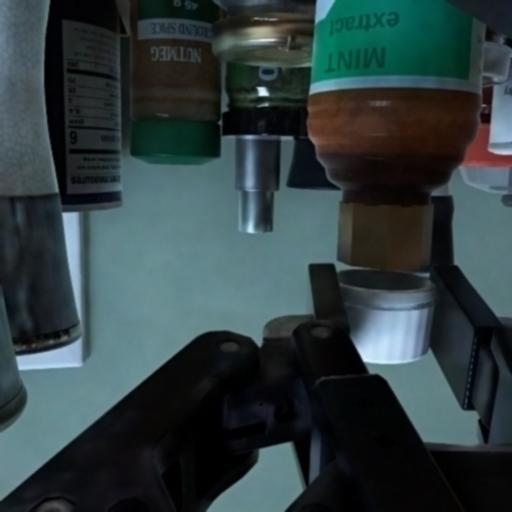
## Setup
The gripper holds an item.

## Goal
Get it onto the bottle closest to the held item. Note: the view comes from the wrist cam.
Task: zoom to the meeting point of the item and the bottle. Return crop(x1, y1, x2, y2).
crop(300, 230, 480, 410)
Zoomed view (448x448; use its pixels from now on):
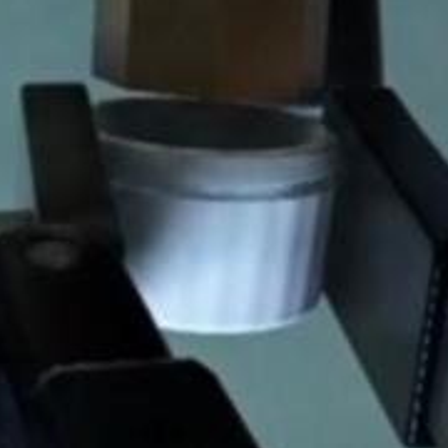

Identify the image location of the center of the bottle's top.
(206, 80)

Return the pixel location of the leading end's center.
(200, 122)

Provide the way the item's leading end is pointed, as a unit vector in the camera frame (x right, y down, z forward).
[0.02, -0.98, -0.18]

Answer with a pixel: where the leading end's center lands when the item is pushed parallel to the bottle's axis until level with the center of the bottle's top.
(203, 82)

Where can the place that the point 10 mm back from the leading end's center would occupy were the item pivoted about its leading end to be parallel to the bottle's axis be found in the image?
(195, 212)

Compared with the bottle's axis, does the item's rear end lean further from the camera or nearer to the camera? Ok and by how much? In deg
1° further

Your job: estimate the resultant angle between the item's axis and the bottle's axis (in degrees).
1
